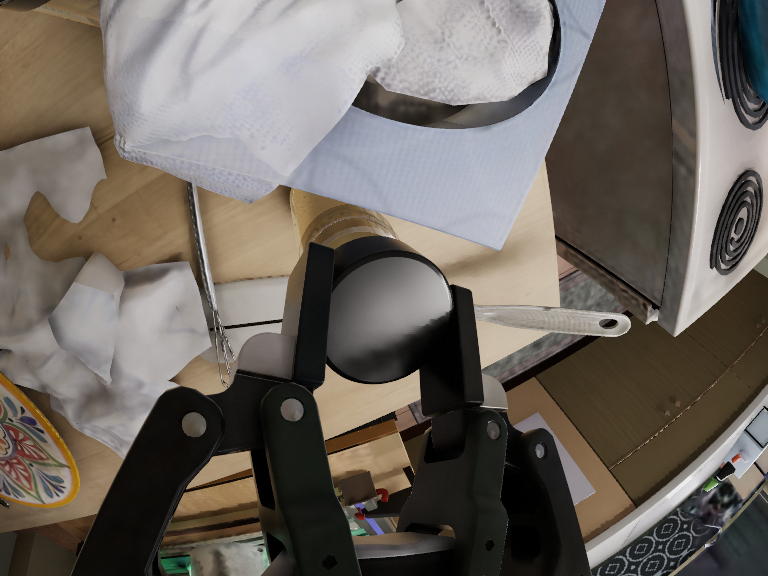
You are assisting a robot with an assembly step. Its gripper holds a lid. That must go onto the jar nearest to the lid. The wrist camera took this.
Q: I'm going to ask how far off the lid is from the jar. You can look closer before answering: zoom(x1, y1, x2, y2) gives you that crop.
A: zoom(260, 140, 520, 400)
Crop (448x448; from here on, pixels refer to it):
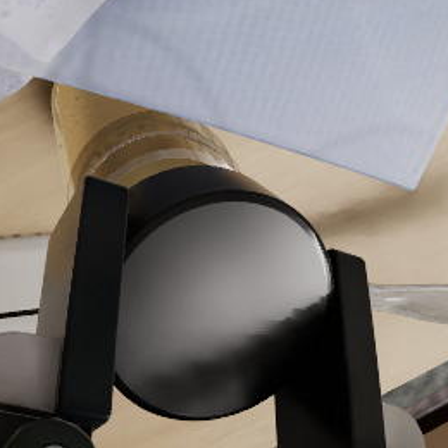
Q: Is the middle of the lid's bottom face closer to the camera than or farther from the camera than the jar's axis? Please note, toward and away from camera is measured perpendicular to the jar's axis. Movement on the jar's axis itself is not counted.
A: Closer
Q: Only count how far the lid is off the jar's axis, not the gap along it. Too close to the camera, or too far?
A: Too close.
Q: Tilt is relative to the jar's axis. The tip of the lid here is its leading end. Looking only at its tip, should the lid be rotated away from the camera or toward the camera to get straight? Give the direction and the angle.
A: Toward the camera, 6°
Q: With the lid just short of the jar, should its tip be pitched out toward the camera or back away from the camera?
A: Out toward the camera
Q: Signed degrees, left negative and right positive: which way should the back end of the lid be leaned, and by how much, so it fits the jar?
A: -7°
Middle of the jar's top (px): (170, 231)
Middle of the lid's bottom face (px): (190, 278)
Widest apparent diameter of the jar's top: 174 px
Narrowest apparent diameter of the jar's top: 148 px
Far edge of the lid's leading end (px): (231, 362)
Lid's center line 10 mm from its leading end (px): (209, 301)
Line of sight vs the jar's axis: 30 degrees
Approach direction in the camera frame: [-0.26, -0.48, 0.84]
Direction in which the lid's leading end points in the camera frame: [-0.34, -0.35, 0.87]
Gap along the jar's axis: 21.4 mm
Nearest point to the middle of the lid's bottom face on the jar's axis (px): (195, 284)
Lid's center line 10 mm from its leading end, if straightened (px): (204, 308)
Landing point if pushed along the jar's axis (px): (166, 224)
